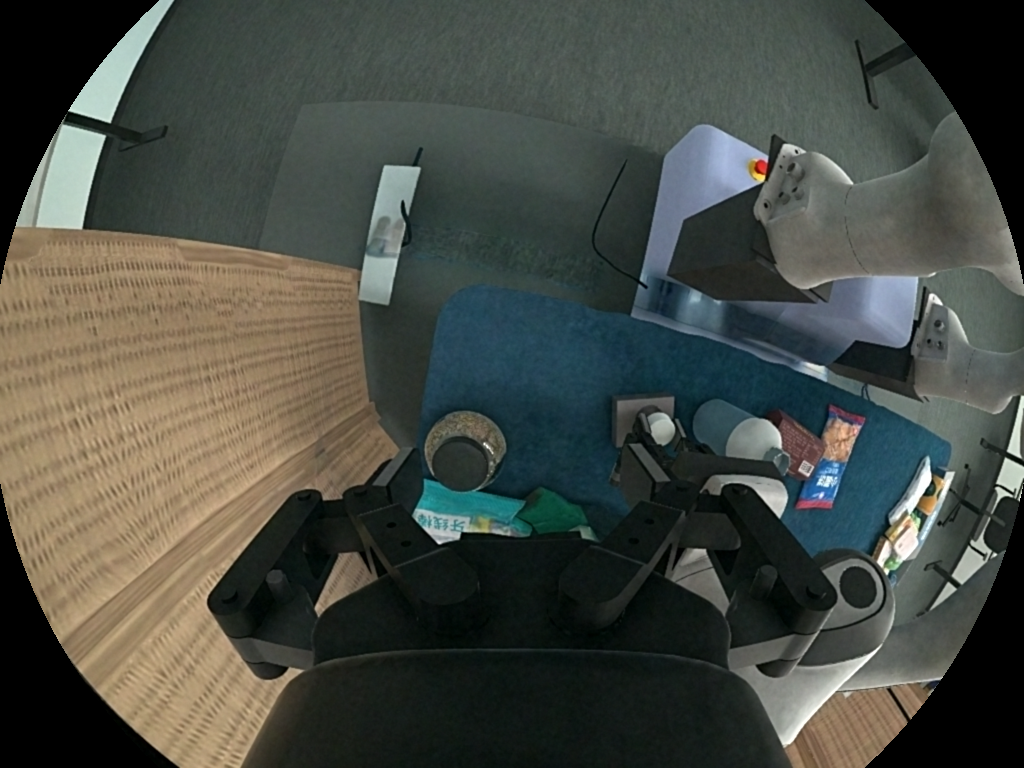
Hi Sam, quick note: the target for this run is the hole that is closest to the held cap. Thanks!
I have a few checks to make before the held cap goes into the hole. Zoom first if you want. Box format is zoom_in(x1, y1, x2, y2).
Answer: zoom_in(600, 370, 700, 470)
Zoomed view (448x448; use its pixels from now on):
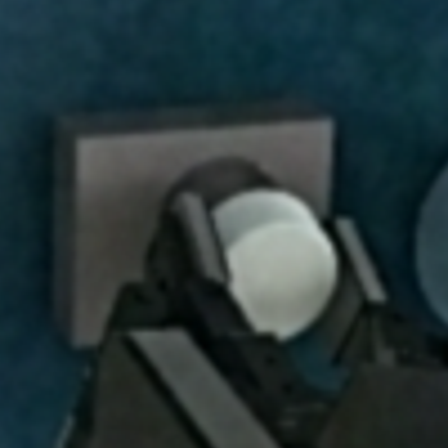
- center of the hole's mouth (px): (221, 225)
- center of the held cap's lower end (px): (253, 251)
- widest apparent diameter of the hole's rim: 143 px
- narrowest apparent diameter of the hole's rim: 124 px
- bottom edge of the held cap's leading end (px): (241, 310)
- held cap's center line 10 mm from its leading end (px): (263, 271)
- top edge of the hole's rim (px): (228, 156)
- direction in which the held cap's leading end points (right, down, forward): [0.08, -0.40, 0.91]
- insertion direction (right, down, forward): [0.02, -0.21, 0.98]
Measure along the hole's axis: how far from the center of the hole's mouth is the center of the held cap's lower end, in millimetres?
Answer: Can't tell exactly at this size: roughly 0 to 28 mm. A closer look would settle it.
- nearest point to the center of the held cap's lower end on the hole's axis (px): (245, 247)
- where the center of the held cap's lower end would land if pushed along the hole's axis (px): (228, 228)
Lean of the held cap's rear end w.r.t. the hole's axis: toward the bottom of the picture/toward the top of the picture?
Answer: down
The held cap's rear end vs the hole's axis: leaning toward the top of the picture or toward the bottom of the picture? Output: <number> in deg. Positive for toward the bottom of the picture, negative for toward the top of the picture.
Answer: +12
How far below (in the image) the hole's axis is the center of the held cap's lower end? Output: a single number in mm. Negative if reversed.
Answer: +1.1
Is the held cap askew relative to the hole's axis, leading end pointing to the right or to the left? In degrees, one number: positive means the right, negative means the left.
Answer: +3
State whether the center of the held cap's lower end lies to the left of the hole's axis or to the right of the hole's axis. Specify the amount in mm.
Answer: 2.3 mm right
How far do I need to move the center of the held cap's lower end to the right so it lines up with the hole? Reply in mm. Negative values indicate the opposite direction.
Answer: -2.3
